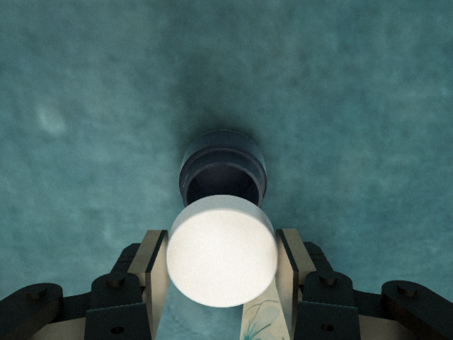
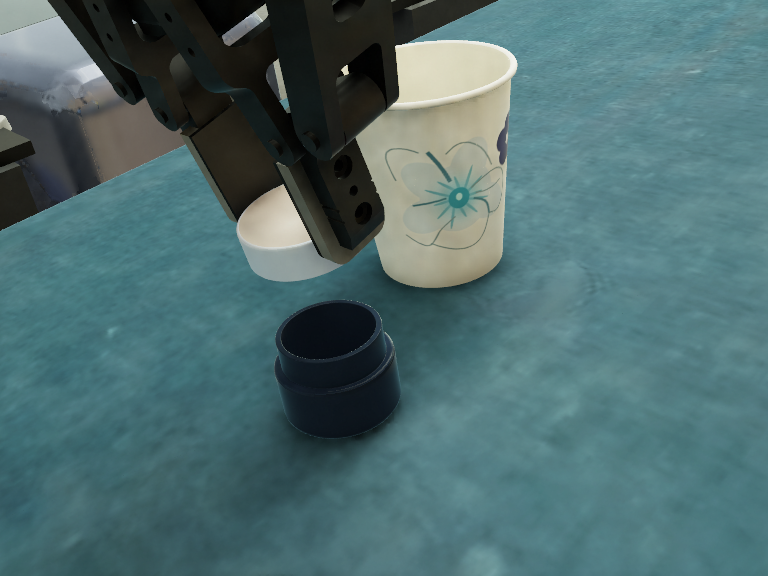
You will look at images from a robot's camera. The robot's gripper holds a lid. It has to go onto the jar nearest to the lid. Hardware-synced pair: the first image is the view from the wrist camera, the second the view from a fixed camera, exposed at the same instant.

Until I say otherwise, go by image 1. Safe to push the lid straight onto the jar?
Not yet. Tilt the lid's tail end 8° to the far side, pivoting on its leading end. Then push it straight on.
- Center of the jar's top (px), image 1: (222, 197)
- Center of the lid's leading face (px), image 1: (222, 243)
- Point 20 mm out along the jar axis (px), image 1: (221, 222)
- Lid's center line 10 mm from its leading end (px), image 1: (222, 257)
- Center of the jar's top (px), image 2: (328, 329)
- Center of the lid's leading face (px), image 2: (309, 242)
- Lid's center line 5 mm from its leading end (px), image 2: (305, 228)
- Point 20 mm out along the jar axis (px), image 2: (317, 278)
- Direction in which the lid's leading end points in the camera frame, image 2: [0.24, 0.78, 0.58]
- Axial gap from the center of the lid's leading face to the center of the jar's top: 33.5 mm
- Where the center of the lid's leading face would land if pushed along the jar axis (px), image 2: (328, 328)
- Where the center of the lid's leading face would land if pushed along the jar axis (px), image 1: (223, 198)
